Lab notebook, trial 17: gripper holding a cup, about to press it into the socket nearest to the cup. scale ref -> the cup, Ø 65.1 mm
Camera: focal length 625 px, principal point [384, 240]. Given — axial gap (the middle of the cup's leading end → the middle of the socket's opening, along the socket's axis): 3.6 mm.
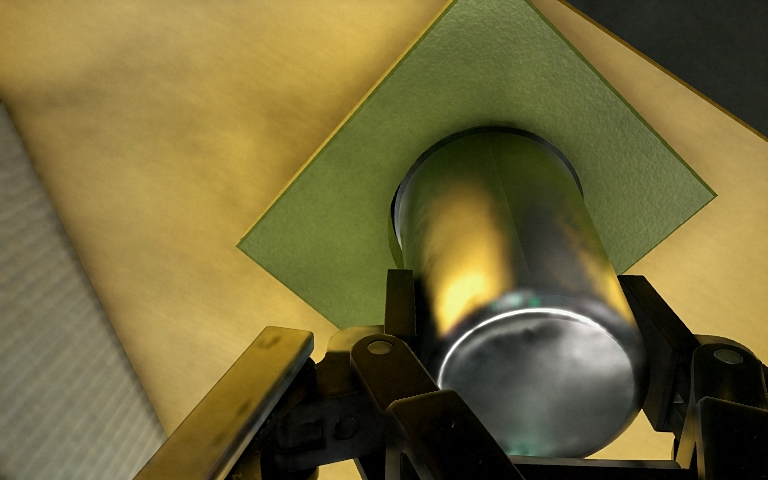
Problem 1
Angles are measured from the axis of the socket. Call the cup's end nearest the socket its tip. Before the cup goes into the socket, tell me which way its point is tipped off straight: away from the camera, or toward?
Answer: Toward
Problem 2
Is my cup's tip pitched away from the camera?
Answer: No.
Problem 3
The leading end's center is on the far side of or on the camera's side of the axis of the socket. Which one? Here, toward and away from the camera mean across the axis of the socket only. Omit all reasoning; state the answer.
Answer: Camera's side
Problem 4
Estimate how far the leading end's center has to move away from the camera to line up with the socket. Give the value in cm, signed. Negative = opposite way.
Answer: 0.67
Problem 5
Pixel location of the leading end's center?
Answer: [487, 215]
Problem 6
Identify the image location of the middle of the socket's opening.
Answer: [485, 230]
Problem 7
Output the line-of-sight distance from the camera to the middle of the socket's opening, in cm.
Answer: 22.7 cm
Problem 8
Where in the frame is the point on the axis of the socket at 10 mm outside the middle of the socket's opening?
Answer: [488, 241]
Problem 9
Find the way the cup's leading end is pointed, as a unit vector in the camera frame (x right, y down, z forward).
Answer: [0.03, -0.46, 0.89]
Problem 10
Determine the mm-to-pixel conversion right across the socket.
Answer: 2.8
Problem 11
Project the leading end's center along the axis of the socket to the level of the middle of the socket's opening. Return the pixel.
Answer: [487, 212]
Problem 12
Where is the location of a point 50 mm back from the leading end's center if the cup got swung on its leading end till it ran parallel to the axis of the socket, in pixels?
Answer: [504, 278]
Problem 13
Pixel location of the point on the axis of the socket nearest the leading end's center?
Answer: [486, 234]
